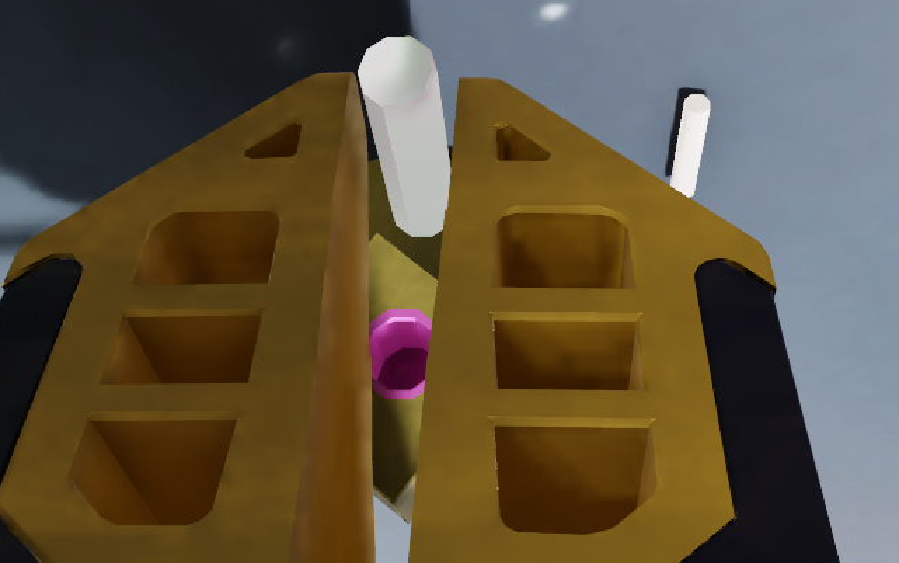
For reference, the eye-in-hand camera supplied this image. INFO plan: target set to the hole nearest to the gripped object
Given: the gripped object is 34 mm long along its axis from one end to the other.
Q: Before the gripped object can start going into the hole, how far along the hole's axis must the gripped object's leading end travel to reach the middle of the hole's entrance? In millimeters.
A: Can't tell exactly from nearly end-on: roughly 18 to 37 mm. A look from the side would help.
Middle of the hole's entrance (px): [401, 353]

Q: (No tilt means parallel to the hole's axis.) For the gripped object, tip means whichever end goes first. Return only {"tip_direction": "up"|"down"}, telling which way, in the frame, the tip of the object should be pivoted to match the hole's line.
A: {"tip_direction": "up"}

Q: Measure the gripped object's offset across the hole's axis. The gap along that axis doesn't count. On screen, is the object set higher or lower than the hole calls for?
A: higher

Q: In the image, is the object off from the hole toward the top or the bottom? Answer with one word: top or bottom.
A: top
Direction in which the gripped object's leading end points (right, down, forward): [0.08, 0.37, 0.93]
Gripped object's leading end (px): [423, 208]
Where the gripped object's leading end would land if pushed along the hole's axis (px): [434, 267]
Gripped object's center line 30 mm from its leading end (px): [400, 88]

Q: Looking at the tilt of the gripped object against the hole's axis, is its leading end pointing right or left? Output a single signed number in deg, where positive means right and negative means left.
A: 1

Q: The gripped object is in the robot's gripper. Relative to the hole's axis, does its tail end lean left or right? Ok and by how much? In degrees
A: Left, 1 degree

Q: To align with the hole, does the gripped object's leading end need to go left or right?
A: Left

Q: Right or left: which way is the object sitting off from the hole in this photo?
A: right
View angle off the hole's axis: 11 degrees
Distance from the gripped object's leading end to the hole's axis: 11.4 mm
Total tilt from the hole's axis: 5 degrees
